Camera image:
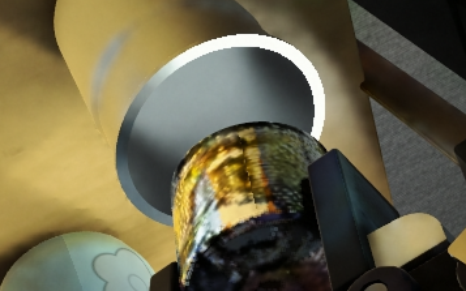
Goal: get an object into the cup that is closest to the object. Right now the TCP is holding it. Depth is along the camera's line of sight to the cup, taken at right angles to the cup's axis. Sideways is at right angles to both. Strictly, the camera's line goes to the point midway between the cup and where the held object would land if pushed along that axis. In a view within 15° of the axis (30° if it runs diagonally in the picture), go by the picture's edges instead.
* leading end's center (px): x=252, y=185
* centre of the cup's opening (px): x=223, y=136
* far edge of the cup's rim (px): x=266, y=194
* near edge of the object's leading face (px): x=212, y=131
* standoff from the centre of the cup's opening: 23 mm
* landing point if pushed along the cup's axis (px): x=213, y=133
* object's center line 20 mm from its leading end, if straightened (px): x=294, y=241
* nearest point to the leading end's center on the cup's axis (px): x=263, y=188
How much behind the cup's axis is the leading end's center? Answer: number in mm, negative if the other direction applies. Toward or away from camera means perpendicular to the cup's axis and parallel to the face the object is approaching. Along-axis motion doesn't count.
-3
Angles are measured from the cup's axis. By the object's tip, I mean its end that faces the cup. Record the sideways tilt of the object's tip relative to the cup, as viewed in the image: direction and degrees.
Right, 15°
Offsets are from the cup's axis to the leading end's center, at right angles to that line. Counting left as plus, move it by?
-2 mm
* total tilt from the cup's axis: 16 deg
